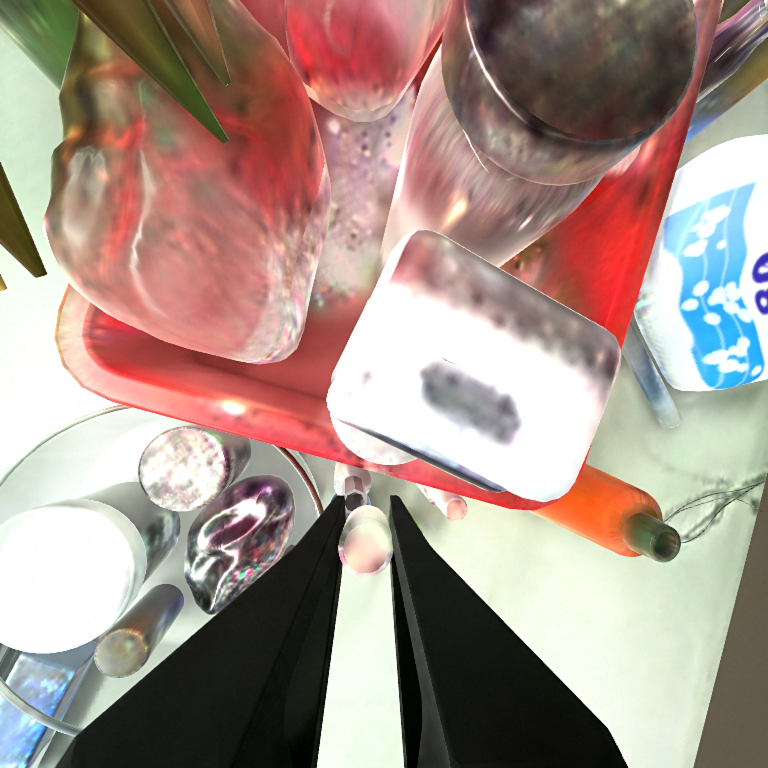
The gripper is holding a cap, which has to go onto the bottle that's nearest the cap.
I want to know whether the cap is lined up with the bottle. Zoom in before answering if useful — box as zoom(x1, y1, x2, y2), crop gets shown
zoom(280, 440, 470, 630)
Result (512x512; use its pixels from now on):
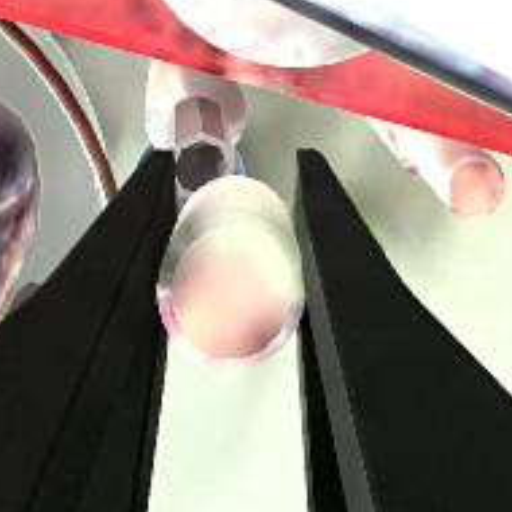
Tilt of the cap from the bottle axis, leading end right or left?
Right
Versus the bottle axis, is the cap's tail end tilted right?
No
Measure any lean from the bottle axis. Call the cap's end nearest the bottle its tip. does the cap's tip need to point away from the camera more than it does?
no
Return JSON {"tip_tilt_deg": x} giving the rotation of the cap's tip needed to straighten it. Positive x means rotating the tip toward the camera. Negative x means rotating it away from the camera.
{"tip_tilt_deg": 14}
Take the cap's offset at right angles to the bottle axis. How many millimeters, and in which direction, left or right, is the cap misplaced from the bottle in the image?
3.8 mm, right
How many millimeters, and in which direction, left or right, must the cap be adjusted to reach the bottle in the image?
3.8 mm, left
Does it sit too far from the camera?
No.
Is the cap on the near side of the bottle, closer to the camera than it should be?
Yes
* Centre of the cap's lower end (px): [234, 237]
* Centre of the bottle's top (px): [200, 167]
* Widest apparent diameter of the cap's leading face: 128 px
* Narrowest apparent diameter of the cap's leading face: 117 px
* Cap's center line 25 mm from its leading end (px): [232, 288]
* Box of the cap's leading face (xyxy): [175, 174, 292, 302]
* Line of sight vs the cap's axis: 12°
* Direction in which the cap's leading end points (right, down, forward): [-0.05, 0.25, 0.97]
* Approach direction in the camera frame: [-0.14, 0.01, 0.99]
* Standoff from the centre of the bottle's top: 32.0 mm
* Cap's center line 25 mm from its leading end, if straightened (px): [251, 344]
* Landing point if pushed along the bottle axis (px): [220, 153]
